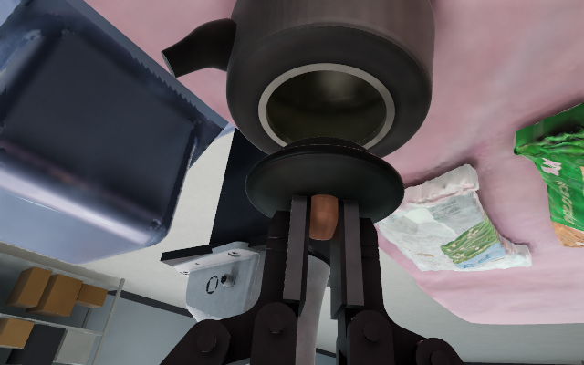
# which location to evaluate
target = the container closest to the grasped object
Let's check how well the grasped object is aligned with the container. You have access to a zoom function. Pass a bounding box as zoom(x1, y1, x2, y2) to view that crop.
zoom(220, 10, 480, 270)
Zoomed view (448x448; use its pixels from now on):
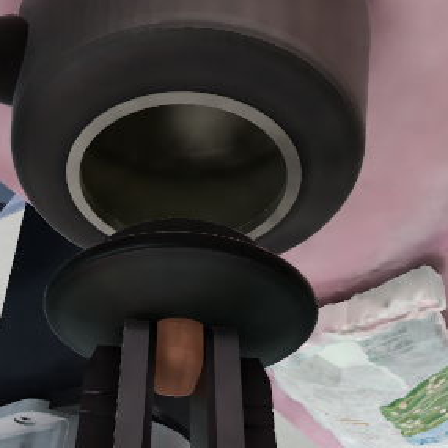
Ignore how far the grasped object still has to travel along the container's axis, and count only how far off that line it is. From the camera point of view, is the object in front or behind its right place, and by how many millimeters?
Behind, 2.7 mm
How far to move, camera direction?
2.7 mm toward the camera.
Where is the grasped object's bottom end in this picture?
(179, 274)
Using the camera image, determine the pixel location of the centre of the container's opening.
(181, 186)
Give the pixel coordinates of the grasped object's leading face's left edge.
(90, 271)
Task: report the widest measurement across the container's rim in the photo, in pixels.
208 px
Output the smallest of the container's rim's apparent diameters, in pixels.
144 px
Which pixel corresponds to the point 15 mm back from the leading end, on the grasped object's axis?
(177, 331)
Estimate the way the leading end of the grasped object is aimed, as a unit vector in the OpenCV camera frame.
[0.08, -0.85, 0.53]
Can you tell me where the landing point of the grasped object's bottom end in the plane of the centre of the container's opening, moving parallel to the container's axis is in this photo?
(183, 194)
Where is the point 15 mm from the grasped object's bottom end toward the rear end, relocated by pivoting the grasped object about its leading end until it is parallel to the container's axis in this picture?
(176, 331)
